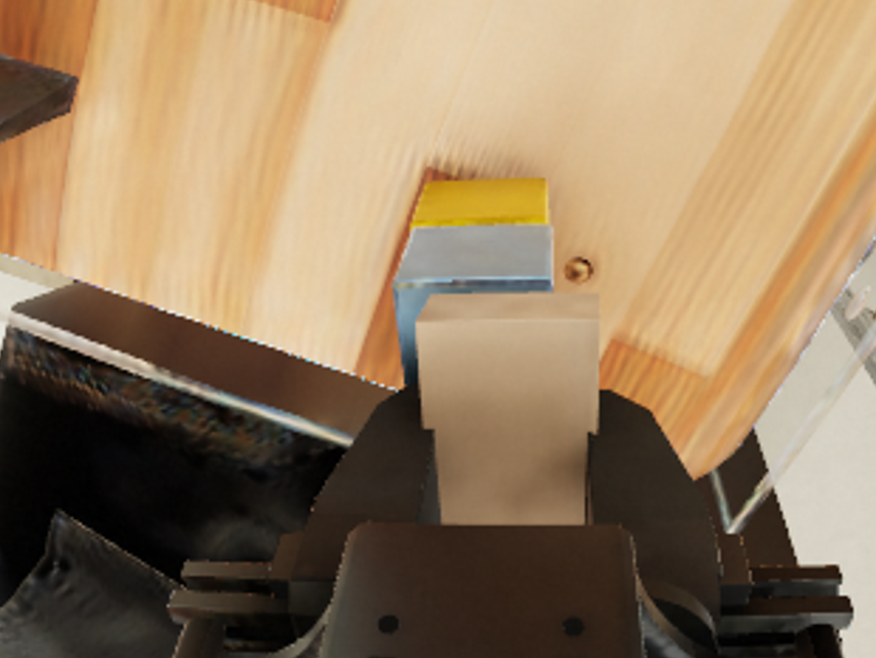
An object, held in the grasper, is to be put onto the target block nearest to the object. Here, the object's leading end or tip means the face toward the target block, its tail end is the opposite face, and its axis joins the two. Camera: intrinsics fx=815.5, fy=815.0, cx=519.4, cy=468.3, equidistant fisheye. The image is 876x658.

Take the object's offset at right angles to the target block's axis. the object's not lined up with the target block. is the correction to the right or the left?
to the left
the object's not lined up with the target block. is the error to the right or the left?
to the right
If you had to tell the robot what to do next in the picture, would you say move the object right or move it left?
I'd say move it left.
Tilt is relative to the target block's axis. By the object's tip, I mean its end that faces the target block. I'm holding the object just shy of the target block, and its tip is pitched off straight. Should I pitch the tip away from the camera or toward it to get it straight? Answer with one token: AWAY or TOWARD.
TOWARD
